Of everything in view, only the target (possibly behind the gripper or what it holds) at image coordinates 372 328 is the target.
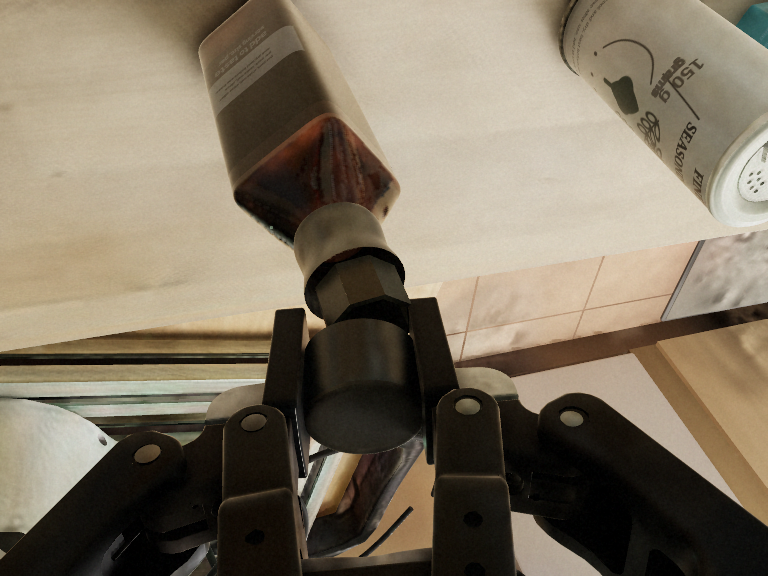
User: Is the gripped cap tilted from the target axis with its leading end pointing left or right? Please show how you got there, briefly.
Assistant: Leading end at (360, 357)
10 mm back along its center line: (362, 391)
If it were straight, that would be at (372, 390)
The difference has a component of 9.3 px left
At about 4.45 px/mm, that's 9.3 / 4.45 = 2.1 mm
Its tail end leans asin(2.1 / 10) = 12° that way, so its leading end points right
Answer: Right
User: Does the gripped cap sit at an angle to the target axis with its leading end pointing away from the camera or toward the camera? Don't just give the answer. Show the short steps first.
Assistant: Leading end at (360, 357)
10 mm back along its center line: (362, 391)
If it were straight, that would be at (372, 390)
The difference has a component of 1.4 px toward the camera
At about 2.57 px/mm, that's 1.4 / 2.57 = 0.5 mm
Its tail end leans asin(0.5 / 10) = 3° that way, so its leading end points away from the camera
Answer: Away
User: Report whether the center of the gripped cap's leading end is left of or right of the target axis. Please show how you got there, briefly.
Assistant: Leading end at (360, 357), target at (372, 328)
Gap along the axis ≈ 6.4 mm
Pushed straight on, it lands at (353, 337)
Its miss has a component of 20.3 px left
Scale that way ≈ 4.16 px/mm
Offset = 20.3 / 4.16 = 4.9 mm
Answer: Left
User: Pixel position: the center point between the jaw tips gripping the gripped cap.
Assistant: (360, 336)
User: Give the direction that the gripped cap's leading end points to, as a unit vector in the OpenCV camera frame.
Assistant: [-0.07, -0.70, 0.71]
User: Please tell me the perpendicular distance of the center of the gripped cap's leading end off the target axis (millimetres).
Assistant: 4.9
